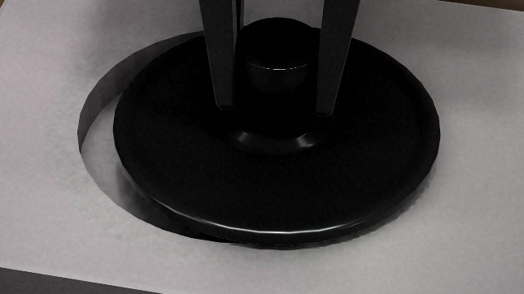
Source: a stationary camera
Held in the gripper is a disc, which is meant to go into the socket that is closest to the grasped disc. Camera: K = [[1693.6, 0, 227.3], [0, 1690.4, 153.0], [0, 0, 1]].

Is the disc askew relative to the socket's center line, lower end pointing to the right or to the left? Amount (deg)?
1° right

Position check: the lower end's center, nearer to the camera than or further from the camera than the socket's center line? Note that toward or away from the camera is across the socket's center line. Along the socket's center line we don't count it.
Nearer

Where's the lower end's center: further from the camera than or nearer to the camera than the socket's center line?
Nearer
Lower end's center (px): (276, 132)
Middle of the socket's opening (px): (240, 127)
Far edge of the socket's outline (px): (245, 27)
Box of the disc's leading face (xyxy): [114, 34, 438, 246]
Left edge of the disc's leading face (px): (113, 129)
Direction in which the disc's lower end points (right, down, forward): [0.00, 0.75, 0.66]
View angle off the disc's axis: 49°

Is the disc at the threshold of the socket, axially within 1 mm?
Yes
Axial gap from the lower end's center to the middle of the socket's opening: 1 mm
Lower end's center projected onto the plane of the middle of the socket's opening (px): (276, 135)
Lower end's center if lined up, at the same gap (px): (241, 125)
